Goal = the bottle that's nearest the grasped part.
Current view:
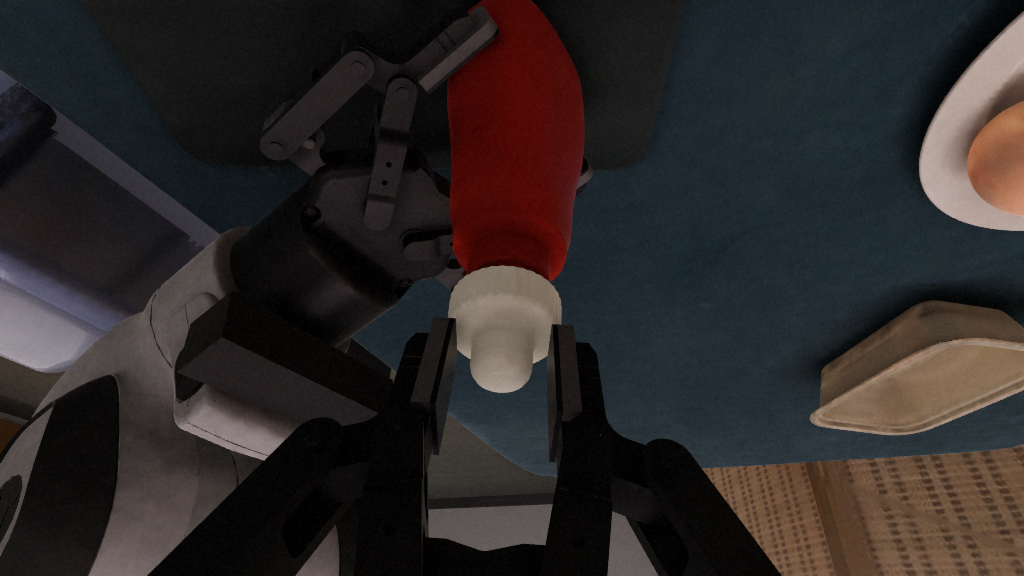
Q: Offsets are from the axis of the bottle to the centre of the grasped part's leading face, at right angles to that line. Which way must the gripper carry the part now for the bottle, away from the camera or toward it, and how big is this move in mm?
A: Toward the camera, 2 mm.

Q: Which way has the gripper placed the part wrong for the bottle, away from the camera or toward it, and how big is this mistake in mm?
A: Away from the camera, 2 mm.

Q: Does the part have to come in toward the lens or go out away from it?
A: in

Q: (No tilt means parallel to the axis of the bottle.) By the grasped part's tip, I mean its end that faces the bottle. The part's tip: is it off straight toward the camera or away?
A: Away, by 9°.

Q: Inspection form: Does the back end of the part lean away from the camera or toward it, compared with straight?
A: The back end leans 9° toward the camera.

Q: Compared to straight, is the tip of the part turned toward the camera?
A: No
